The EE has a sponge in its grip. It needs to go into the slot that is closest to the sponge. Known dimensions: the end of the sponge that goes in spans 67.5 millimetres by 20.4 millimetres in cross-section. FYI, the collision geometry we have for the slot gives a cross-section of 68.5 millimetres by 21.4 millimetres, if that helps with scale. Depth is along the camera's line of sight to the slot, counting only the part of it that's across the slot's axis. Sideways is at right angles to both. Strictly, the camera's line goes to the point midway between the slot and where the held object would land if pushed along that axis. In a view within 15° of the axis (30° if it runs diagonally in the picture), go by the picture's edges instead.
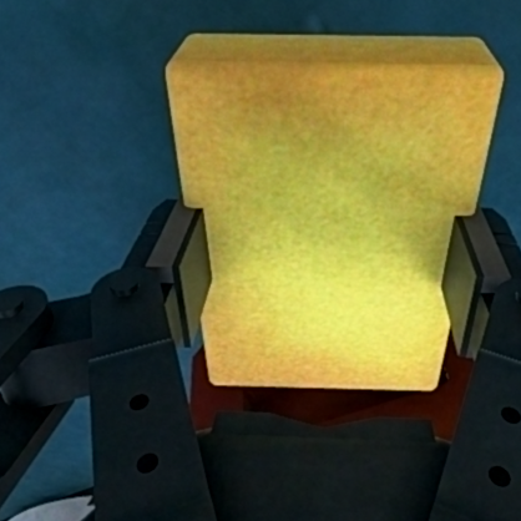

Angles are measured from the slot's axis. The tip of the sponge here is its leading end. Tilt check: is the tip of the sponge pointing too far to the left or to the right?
left

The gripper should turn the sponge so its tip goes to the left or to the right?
So the tip goes to the right.

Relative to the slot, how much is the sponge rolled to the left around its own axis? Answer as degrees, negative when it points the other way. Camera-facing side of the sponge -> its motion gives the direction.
10

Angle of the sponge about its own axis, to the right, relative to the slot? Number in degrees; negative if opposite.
-10

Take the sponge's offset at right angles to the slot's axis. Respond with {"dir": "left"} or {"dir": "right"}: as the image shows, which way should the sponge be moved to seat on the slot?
{"dir": "right"}

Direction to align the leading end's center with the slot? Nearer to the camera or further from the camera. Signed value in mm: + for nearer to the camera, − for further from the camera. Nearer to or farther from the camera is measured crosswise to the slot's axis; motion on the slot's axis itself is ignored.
-1

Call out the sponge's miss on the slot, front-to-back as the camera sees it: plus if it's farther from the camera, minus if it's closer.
-1 mm
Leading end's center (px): [323, 362]
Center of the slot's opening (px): [339, 385]
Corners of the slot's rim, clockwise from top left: [242, 387], [428, 326], [450, 382], [244, 447]
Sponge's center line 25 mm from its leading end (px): [323, 305]
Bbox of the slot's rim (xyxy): [242, 326, 450, 447]
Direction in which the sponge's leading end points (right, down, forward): [0.01, 0.83, 0.56]
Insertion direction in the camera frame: [0.31, 0.73, 0.60]
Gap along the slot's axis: 16 mm
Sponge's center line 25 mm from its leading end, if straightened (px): [296, 314]
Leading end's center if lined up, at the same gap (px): [324, 358]
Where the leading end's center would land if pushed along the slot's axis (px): [337, 388]
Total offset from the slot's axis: 1 mm
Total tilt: 19°
